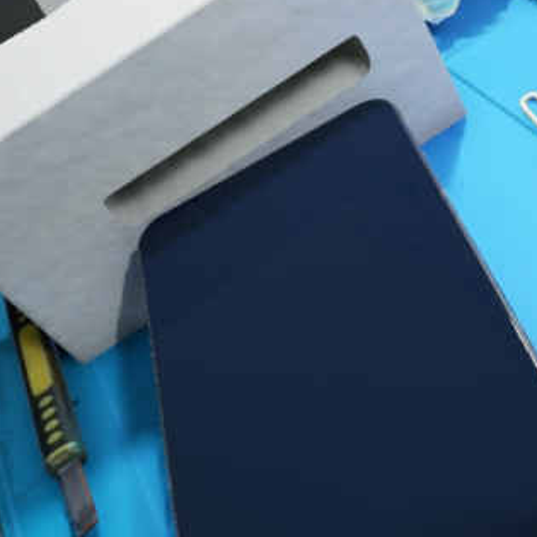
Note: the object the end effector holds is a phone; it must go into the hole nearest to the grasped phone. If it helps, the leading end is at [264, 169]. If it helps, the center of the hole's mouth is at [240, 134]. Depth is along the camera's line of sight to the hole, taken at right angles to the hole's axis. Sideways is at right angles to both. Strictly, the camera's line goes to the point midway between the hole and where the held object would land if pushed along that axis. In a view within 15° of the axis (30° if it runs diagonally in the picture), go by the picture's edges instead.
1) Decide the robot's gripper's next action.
Tilt the phone's rear end 7.0° right, pivoting on its leading end. Move the phone 6 mm toward the camera. Then push it straight in.
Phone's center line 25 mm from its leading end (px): [284, 231]
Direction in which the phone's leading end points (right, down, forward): [-0.21, -0.59, 0.78]
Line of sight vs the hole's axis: 36.1°
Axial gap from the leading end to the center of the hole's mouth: 10 mm
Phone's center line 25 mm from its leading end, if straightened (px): [296, 226]
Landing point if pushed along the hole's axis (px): [252, 148]
